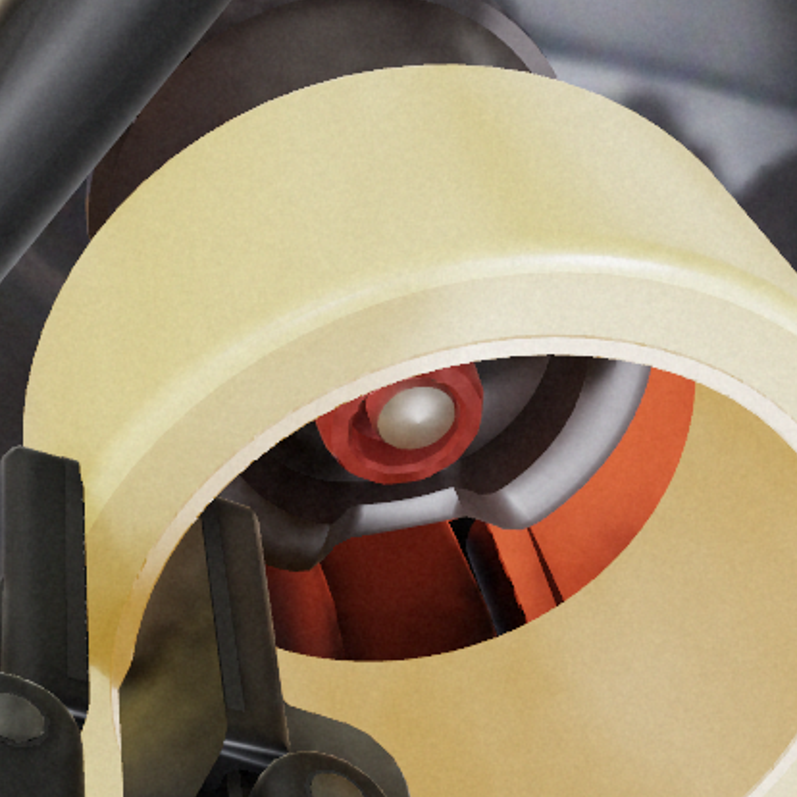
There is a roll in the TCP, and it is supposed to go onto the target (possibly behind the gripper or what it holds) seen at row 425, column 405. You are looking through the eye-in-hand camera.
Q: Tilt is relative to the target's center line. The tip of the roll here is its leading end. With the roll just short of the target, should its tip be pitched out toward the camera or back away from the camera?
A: Out toward the camera

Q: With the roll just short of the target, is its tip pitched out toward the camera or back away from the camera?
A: Back away from the camera

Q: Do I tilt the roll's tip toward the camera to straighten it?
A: Yes.

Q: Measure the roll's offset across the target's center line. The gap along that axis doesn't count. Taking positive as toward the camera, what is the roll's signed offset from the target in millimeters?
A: +10.2 mm

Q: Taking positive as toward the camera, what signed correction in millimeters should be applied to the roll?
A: -10.2 mm
